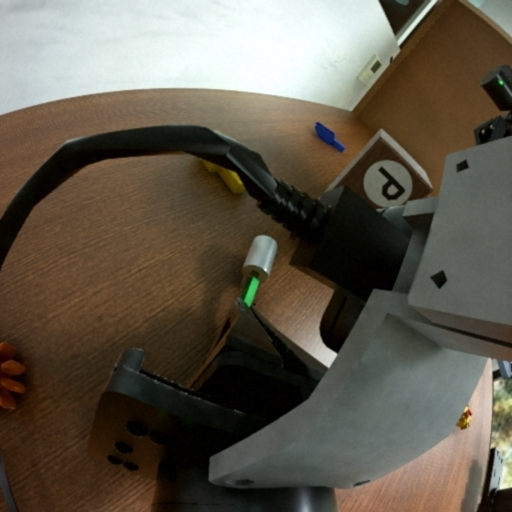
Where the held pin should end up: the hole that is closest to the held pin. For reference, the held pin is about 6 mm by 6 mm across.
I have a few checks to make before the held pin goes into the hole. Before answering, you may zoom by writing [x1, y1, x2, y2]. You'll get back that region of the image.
[210, 230, 310, 330]
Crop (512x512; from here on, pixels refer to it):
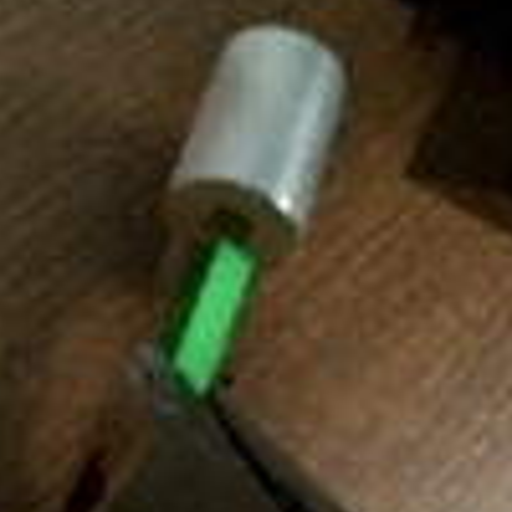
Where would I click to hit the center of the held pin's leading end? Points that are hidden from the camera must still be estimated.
(227, 243)
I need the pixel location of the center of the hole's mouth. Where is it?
(230, 226)
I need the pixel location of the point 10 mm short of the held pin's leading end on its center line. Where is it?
(203, 304)
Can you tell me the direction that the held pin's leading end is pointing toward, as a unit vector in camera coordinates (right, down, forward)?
[0.29, -0.74, 0.61]
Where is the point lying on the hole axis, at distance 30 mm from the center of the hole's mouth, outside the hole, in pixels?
(165, 417)
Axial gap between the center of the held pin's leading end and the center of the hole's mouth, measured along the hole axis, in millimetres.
0 mm
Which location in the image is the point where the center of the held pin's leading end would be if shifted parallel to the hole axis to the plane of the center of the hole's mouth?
(227, 241)
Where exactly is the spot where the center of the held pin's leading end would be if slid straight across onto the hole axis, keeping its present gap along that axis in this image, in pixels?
(230, 227)
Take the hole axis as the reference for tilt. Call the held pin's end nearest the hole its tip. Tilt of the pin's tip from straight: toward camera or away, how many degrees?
Toward, 5°
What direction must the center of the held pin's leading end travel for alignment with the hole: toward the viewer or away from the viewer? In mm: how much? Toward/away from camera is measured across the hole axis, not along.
3 mm toward
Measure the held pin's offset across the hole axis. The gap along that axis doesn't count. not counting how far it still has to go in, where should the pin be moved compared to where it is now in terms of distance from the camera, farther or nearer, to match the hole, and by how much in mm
nearer, 3 mm
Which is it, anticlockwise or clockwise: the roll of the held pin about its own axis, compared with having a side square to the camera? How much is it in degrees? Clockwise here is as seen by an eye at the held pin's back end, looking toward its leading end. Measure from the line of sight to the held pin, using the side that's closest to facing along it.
Hard to tell from this view: somewhere between 45° clockwise and 3° clockwise. I'd look again from closer, or from another side.
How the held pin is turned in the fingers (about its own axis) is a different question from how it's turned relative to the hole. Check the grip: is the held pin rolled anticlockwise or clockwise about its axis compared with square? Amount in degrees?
Unclear from this view: somewhere between 28° clockwise and 14° anticlockwise. I'd look again from closer, or from another side.
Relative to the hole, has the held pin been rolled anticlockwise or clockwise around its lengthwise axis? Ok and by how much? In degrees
Can't tell exactly from this view: somewhere between 22° clockwise and 19° anticlockwise. A closer look or another angle would help.
